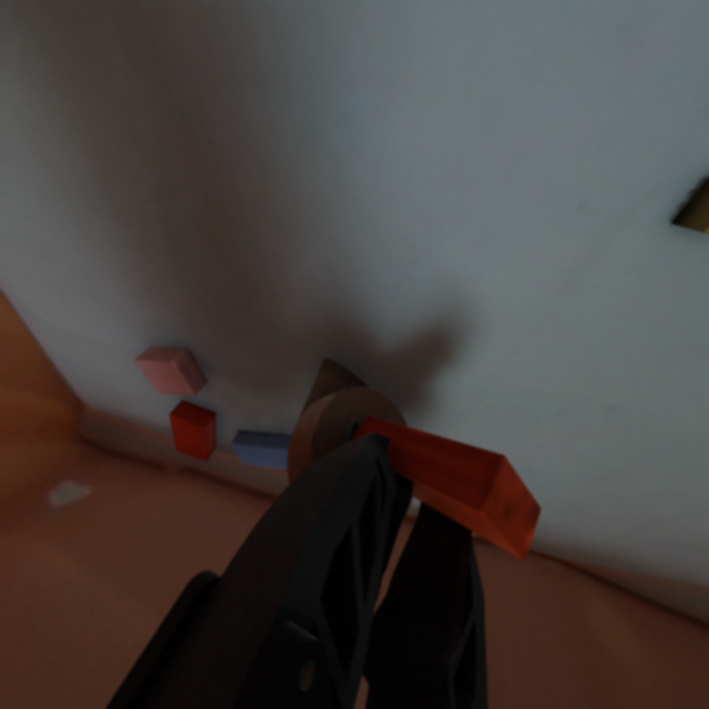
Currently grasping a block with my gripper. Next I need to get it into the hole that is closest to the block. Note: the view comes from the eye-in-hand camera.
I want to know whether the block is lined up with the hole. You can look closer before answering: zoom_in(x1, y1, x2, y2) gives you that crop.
zoom_in(310, 300, 610, 600)
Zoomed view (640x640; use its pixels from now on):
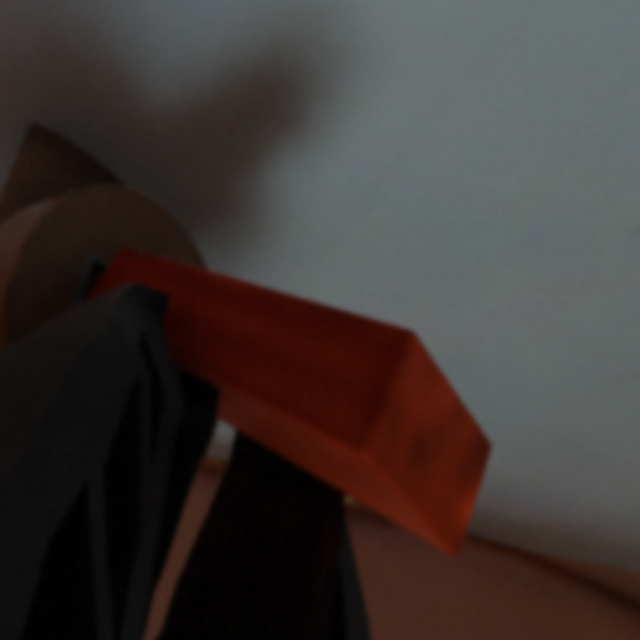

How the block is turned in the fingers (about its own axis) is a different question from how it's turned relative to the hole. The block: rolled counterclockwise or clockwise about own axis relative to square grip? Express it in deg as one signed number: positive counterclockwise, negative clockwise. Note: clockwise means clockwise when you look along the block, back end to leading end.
2

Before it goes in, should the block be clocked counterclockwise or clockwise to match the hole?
counterclockwise

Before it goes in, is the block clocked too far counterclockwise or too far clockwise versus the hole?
clockwise

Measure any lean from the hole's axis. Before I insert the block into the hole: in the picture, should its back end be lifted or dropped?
Lifted

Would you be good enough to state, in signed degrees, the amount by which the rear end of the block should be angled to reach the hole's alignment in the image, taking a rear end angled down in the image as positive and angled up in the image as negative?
-19°

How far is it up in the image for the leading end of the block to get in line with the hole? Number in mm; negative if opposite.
-2.9

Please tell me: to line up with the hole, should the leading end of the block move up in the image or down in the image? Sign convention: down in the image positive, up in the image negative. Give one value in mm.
2.9

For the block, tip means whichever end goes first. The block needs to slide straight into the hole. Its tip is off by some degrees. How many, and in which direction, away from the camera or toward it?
8 degrees, away from the camera.

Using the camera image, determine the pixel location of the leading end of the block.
(139, 315)

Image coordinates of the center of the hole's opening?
(132, 331)

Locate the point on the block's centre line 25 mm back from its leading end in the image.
(229, 356)

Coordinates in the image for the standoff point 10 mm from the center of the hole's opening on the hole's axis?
(168, 328)

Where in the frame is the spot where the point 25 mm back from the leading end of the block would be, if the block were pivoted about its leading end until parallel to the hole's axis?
(240, 303)
